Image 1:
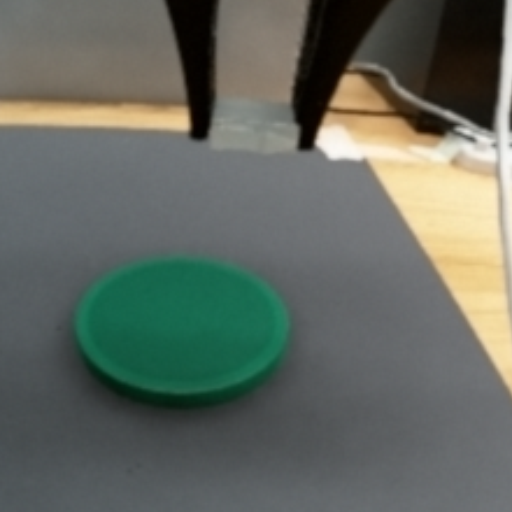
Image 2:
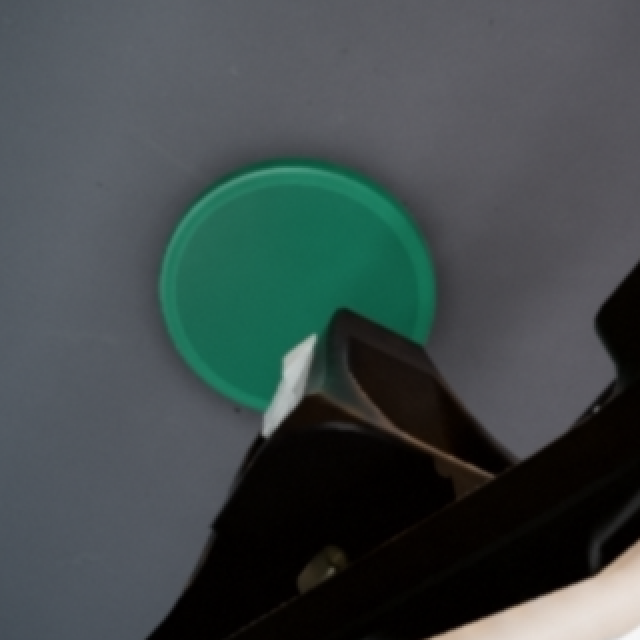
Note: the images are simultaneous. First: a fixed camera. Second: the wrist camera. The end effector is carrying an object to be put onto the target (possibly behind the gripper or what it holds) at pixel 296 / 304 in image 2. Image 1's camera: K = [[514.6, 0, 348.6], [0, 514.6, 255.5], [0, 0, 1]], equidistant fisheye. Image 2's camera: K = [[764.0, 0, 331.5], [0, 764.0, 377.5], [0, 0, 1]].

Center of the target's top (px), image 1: (181, 313)
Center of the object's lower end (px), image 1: (252, 137)
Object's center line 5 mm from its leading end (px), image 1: (254, 122)
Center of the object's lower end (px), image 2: (342, 394)
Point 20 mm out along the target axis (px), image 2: (292, 334)
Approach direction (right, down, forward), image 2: [0.03, -0.53, 0.85]
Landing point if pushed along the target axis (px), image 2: (347, 256)
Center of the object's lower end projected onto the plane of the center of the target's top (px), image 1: (235, 325)
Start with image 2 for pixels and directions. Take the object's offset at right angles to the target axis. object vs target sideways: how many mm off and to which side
14.0 mm, right
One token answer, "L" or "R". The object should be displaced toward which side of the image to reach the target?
L
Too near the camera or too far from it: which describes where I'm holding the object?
Too near the camera.
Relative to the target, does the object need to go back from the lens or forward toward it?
Back from the lens, 17.5 mm.
